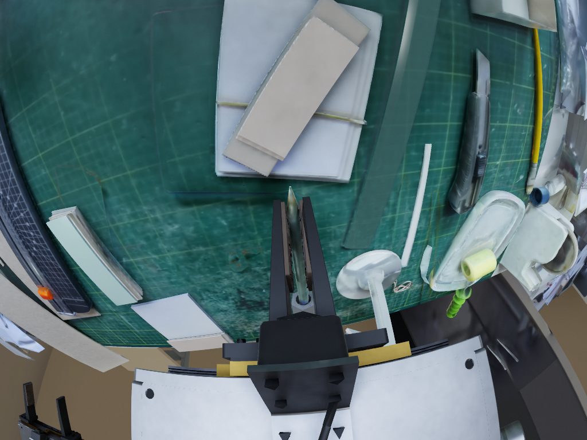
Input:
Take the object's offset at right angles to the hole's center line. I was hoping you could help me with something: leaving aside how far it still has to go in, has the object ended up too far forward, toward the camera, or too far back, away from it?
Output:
forward
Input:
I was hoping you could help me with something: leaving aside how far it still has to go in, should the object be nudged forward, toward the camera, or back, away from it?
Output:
back
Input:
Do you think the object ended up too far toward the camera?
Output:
Yes
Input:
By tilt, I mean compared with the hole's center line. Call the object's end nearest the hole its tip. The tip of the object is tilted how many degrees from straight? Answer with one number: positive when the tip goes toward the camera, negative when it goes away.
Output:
-10.7°
